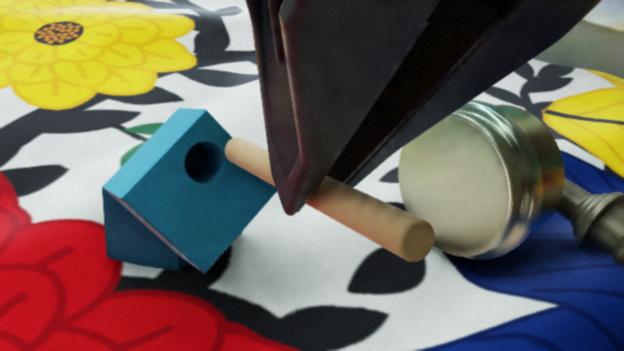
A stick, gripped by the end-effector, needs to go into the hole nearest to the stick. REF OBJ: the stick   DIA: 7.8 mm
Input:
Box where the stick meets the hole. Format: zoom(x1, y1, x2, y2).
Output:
zoom(140, 50, 310, 220)
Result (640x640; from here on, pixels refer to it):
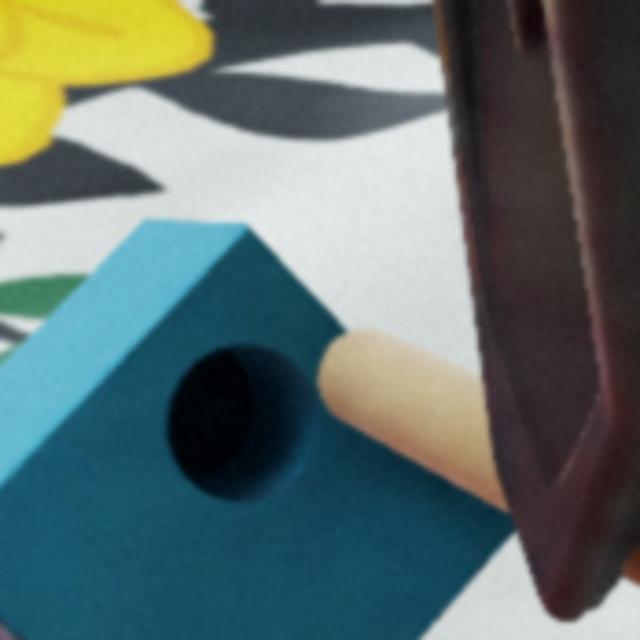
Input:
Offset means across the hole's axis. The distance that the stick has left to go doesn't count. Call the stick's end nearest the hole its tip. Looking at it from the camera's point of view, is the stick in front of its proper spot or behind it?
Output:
behind
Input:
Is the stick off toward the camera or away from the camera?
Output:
away from the camera
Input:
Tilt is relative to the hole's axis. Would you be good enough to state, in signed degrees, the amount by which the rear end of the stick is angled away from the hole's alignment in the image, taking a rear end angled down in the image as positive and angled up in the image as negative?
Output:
+6°
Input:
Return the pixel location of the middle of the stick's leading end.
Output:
(362, 375)
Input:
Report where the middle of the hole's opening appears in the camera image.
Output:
(244, 423)
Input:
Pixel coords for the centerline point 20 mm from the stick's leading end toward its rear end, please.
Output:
(462, 425)
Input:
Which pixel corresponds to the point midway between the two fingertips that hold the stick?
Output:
(595, 522)
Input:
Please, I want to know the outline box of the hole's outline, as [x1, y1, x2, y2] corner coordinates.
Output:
[166, 344, 318, 502]
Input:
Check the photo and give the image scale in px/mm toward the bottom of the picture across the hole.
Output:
12.9
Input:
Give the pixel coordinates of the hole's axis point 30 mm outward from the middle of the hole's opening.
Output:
(397, 463)
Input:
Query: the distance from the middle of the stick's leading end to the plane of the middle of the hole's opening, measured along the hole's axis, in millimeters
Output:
1.9 mm
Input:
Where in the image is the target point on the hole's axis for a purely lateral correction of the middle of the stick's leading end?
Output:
(252, 425)
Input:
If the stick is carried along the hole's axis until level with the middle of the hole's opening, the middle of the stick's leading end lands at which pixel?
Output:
(353, 373)
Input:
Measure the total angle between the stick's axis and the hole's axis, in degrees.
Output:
6°
